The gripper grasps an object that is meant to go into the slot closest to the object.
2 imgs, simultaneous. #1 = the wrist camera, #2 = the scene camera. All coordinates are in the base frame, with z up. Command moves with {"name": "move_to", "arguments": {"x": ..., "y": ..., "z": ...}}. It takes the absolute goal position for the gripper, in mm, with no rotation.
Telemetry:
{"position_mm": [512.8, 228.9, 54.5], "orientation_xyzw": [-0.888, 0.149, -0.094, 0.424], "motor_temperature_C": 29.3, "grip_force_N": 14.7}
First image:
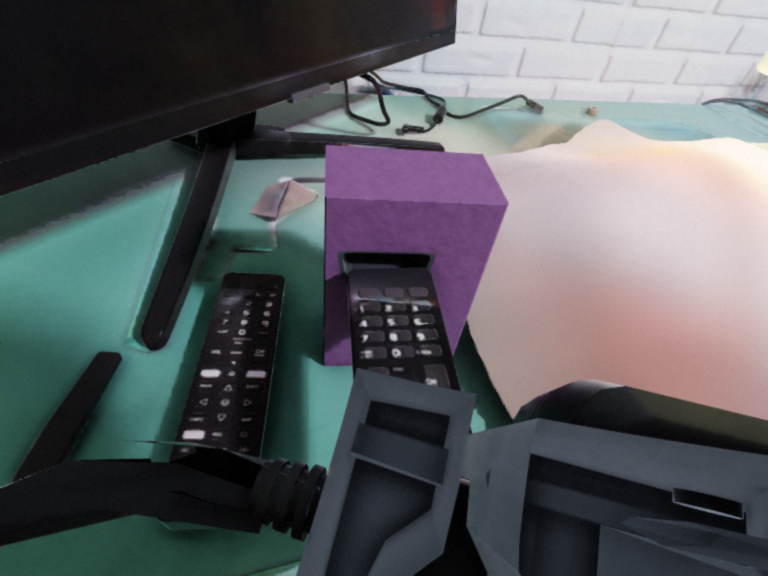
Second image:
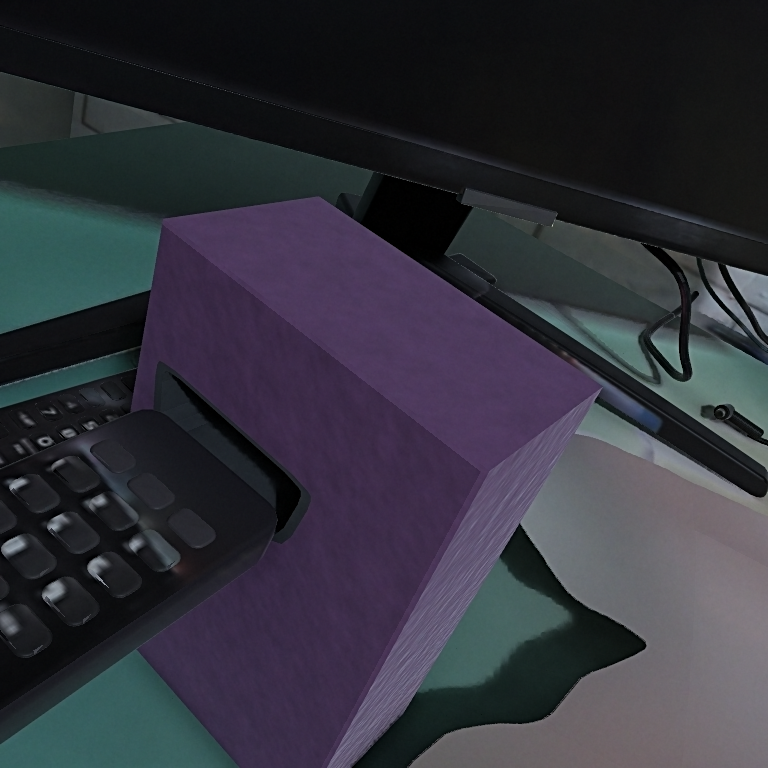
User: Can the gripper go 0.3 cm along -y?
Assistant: {"name": "move_to", "arguments": {"x": 512.8, "y": 225.9, "z": 54.5}}
